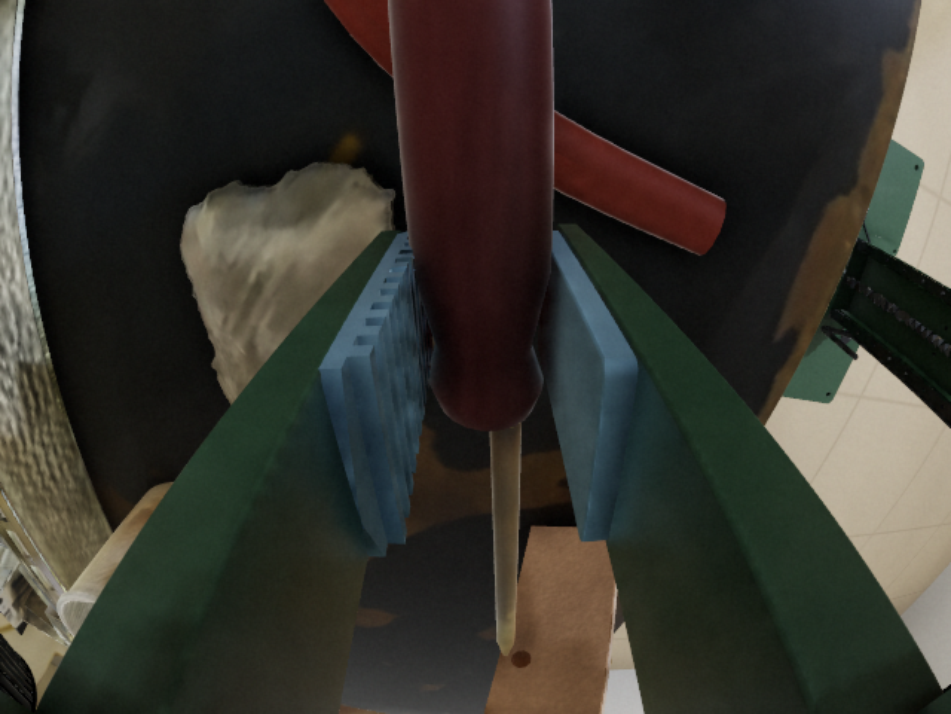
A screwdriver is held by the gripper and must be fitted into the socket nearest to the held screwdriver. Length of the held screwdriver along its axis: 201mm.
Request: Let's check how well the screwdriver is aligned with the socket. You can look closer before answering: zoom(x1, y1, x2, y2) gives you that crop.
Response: zoom(450, 564, 600, 714)
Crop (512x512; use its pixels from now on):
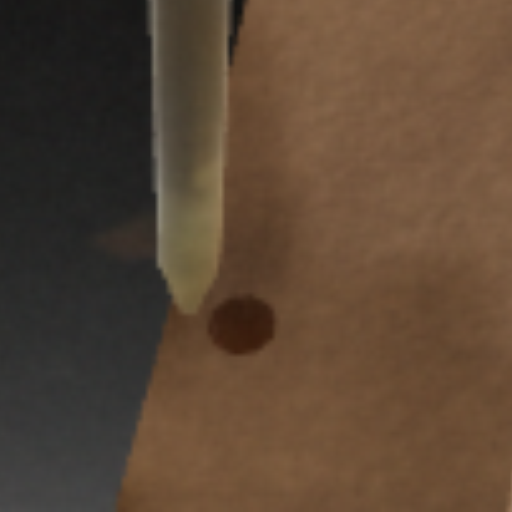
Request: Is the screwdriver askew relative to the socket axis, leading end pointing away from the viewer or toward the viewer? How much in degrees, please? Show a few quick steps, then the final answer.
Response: Leading end at [188, 306]
50 mm back along its center line: [184, 77]
If it were straight, that would be at [96, 53]
The difference has a component of 45.7 px toward the viewer
At about 9.72 px/mm, that's 45.7 / 9.72 = 4.7 mm
Its back end leans asin(4.7 / 50) = 5° that way, so its leading end points away from the viewer
Final answer: away, 5°
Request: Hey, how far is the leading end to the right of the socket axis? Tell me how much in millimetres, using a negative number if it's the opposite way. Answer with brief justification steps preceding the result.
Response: Leading end at [188, 306], socket at [242, 325]
Gap along the axis ≈ 5.4 mm
Pushed straight in, it lands at [196, 327]
Its miss has a component of 43.8 px to the left
Scale that way ≈ 9.41 px/mm
Offset = 43.8 / 9.41 = 4.7 mm
Final answer: -4.7
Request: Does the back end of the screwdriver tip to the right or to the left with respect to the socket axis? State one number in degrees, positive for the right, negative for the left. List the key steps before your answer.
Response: Leading end at [188, 306]
50 mm back along its center line: [184, 77]
If it were straight, that would be at [96, 53]
The difference has a component of 75.9 px to the right
At about 12.3 px/mm, that's 75.9 / 12.3 = 6.2 mm
Its back end leans asin(6.2 / 50) = 7° that way, so its leading end points to the left
Final answer: 7
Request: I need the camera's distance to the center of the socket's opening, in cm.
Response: 18.8 cm
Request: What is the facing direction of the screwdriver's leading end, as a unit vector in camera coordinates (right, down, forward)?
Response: [0.05, 0.84, 0.54]
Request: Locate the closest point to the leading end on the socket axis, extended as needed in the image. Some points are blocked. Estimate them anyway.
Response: [235, 304]
